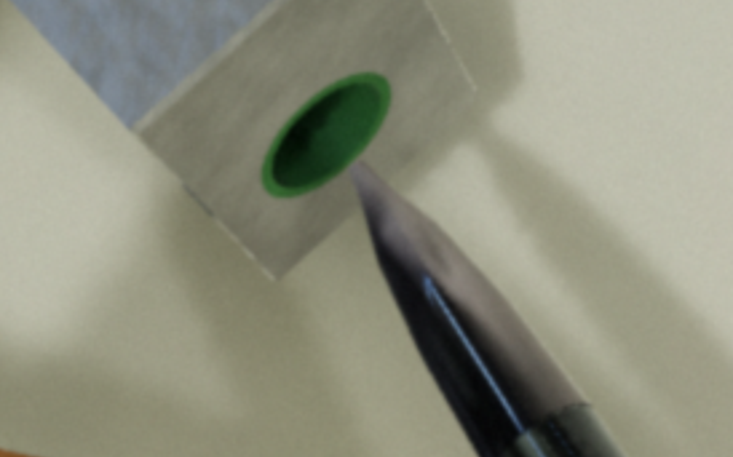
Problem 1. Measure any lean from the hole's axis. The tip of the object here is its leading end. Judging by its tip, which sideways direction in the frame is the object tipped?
Right

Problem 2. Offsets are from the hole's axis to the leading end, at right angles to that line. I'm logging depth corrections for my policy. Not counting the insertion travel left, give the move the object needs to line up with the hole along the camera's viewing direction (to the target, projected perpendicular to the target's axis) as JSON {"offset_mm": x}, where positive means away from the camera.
{"offset_mm": 4}

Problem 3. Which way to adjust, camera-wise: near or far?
Far.
